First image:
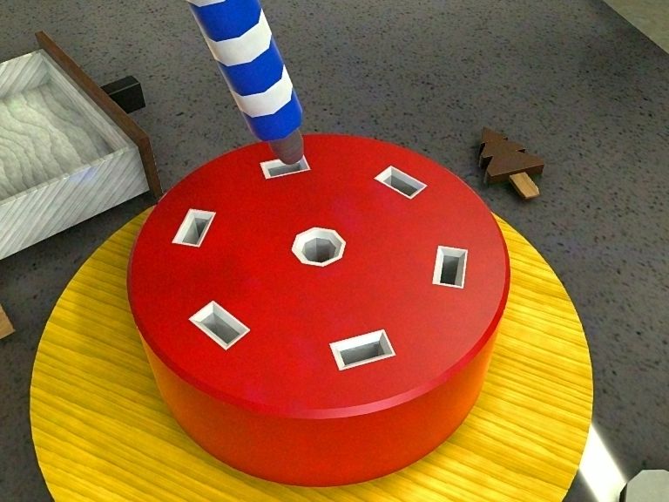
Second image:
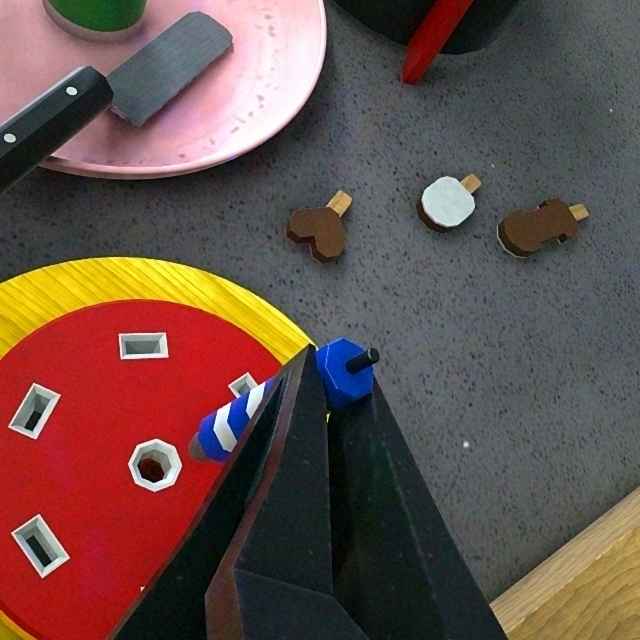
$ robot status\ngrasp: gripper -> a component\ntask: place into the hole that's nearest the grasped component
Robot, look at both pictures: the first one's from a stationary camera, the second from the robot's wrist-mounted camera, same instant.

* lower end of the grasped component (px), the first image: [292, 156]
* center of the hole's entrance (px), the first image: [318, 246]
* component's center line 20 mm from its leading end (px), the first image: [264, 94]
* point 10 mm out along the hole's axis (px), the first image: [317, 220]
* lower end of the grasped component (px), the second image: [197, 450]
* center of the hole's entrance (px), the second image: [155, 464]
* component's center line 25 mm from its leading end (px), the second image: [251, 421]
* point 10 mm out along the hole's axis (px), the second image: [162, 456]
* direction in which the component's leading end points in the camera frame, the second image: [-0.60, 0.39, 0.70]
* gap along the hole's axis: 29 mm
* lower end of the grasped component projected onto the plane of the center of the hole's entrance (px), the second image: [173, 476]
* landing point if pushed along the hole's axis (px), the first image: [298, 240]
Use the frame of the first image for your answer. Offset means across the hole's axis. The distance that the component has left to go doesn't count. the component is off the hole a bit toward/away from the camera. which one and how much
away, 2 mm
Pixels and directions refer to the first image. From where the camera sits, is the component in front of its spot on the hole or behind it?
behind
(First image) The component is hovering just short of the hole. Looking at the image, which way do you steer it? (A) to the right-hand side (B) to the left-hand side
A
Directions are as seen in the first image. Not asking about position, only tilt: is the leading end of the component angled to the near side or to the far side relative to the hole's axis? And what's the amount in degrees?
4 deg to the far side
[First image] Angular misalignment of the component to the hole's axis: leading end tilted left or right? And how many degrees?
15 deg right
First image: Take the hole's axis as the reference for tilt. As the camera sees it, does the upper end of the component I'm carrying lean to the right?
No
